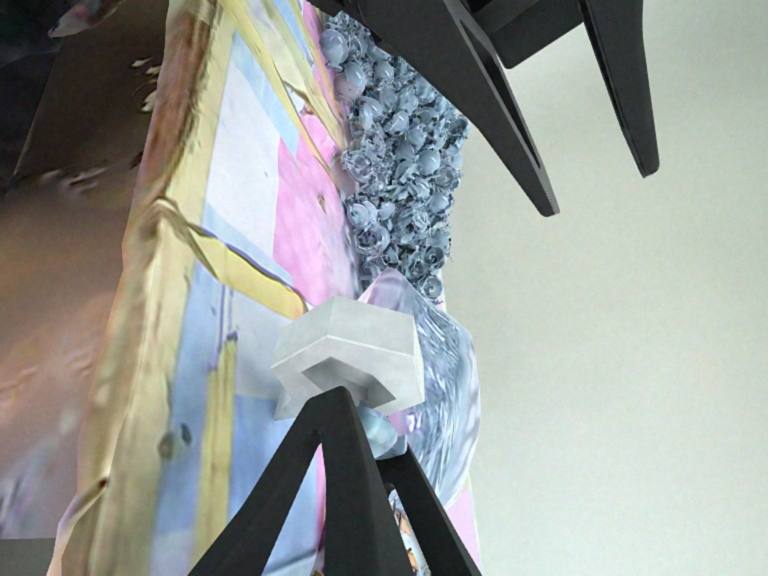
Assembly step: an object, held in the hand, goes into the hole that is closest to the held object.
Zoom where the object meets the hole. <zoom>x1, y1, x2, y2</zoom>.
<zoom>220, 270, 440, 490</zoom>
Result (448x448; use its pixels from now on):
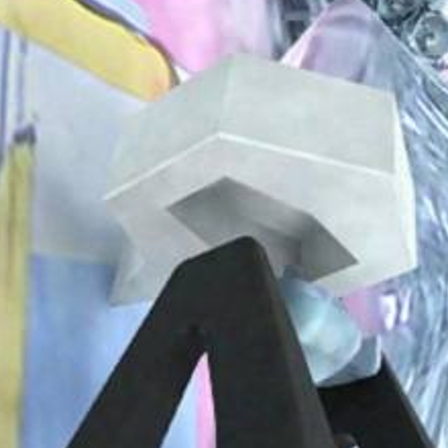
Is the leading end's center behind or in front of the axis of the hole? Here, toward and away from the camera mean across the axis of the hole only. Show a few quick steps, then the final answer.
Leading end at (291, 269), hole at (265, 236)
Gap along the axis ≈ 7.3 mm
Pushed straight in, it lands at (295, 232)
Its miss has a component of 7.2 px toward the viewer
Scale that way ≈ 3.02 px/mm
Offset = 7.2 / 3.02 = 2.4 mm
So: in front
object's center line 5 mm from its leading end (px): (288, 296)
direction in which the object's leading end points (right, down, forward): [0.08, -0.67, 0.74]
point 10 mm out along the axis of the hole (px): (259, 288)
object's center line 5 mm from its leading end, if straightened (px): (289, 297)
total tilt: 3°
